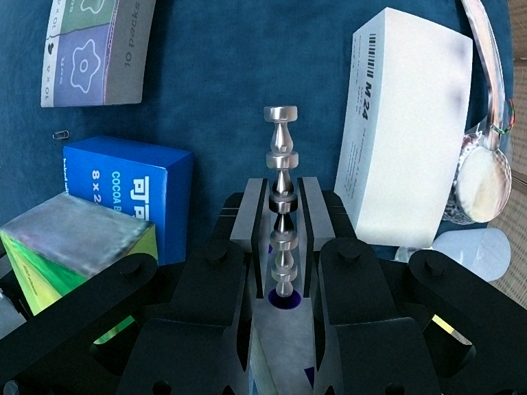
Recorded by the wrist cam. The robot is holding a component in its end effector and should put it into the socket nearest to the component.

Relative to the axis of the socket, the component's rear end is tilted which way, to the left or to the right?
Left

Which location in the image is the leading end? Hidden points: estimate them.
(284, 293)

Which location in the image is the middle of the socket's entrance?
(284, 297)

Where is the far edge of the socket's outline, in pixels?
(286, 287)

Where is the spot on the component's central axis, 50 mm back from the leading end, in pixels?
(283, 188)

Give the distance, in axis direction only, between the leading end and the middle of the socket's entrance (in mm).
2 mm

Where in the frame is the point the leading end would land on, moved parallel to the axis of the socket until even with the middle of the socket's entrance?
(283, 296)
